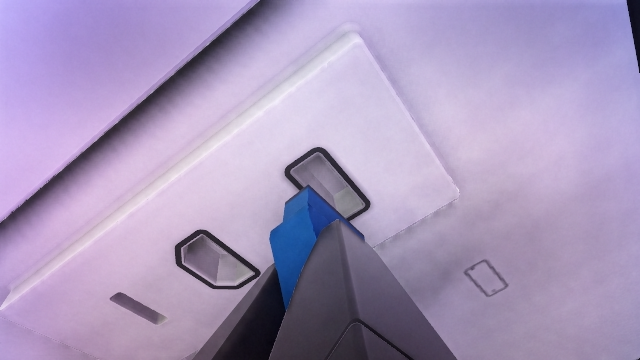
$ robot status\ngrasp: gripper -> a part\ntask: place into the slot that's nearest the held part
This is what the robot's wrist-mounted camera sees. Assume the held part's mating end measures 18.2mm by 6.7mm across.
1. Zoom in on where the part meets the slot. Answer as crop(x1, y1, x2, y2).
crop(230, 100, 410, 280)
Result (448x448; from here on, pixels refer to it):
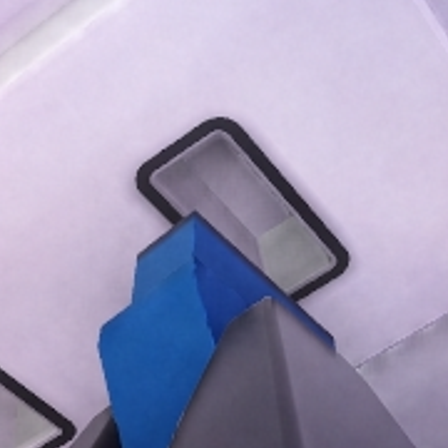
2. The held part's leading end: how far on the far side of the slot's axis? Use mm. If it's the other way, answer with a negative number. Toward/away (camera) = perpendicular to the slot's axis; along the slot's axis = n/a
0.2
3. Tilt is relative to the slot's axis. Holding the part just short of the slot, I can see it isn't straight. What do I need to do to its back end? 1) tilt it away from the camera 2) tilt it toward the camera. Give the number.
1
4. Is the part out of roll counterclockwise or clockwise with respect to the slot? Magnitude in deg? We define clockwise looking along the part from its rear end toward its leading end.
counterclockwise, 6°
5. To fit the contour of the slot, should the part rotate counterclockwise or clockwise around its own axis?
clockwise
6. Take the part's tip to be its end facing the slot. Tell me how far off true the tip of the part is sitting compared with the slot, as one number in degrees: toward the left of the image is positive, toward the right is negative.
-6°
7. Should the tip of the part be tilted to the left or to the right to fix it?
The tip should be tilted to the left.
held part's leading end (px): [238, 297]
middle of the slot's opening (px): [247, 222]
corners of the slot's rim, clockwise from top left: [152, 178], [220, 132], [334, 263], [271, 301]
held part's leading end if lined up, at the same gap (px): [264, 290]
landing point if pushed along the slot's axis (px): [224, 229]
